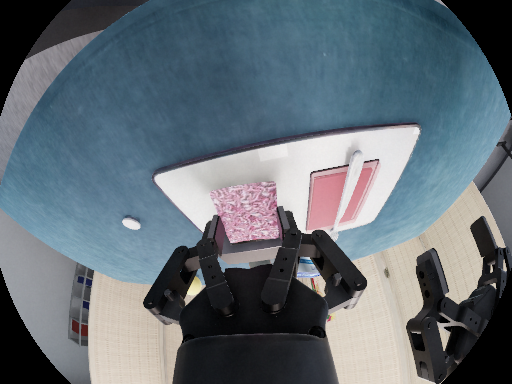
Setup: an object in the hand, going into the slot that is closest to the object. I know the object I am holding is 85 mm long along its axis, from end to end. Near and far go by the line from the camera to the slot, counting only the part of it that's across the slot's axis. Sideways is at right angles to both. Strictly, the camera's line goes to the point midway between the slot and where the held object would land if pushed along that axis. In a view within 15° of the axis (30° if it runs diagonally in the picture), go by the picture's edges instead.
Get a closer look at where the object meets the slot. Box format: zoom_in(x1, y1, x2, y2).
zoom_in(200, 160, 320, 280)
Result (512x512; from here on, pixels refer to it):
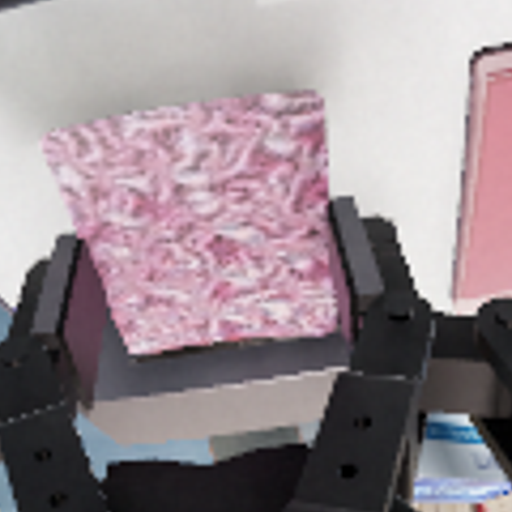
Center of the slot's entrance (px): (232, 340)
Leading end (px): (232, 342)
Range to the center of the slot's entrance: 22.3 cm
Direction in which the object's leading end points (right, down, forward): [0.11, 0.71, 0.70]
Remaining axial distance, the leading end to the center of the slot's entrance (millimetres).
Hard to tell at this size: probably 3 to 26 mm. A closer look would help.
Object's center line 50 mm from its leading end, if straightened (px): (184, 256)
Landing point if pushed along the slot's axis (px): (239, 355)
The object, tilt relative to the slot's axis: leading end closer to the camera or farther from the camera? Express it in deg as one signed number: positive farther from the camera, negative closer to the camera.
-5.4
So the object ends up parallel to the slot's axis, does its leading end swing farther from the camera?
Yes
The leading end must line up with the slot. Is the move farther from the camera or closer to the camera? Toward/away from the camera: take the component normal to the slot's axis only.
Farther
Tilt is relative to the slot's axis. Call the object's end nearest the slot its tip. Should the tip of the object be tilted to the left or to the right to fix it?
The tip should be tilted to the right.
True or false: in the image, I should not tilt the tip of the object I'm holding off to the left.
True
